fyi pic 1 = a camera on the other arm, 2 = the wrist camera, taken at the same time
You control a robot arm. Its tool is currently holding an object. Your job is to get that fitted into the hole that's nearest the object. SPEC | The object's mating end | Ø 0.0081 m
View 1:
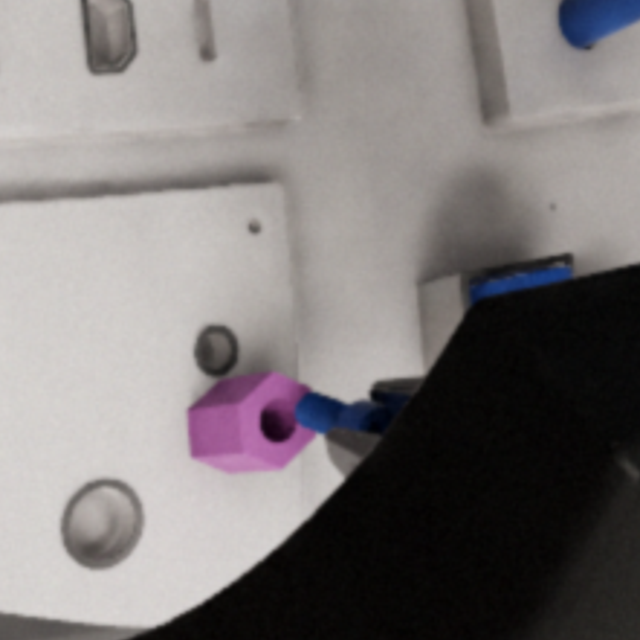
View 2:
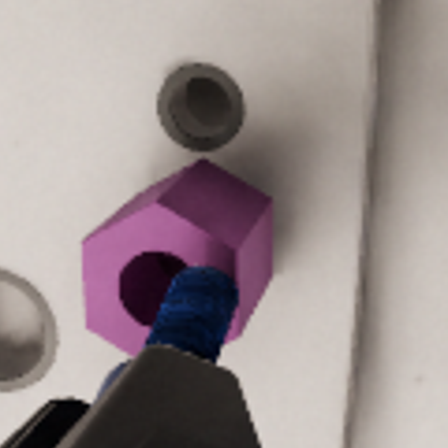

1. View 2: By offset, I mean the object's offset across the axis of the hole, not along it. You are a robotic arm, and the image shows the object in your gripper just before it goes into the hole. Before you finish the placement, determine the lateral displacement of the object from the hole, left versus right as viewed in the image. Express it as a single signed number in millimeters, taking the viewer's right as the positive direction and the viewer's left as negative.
+6 mm
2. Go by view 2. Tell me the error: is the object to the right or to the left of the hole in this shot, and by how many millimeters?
To the right, 6 millimeters
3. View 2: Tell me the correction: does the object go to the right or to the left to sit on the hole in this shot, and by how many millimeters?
To the left, 6 millimeters
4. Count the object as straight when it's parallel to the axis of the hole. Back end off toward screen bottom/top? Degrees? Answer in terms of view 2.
Toward screen bottom, 16.1°
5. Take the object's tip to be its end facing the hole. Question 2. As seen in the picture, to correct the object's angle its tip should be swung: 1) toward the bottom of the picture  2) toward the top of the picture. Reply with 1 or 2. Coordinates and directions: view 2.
1
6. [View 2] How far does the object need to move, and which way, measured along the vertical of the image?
2 mm toward the bottom
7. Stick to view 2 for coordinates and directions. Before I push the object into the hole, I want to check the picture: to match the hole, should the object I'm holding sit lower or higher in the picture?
lower
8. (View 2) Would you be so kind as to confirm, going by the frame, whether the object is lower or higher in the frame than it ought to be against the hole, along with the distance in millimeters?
Higher, 2 mm
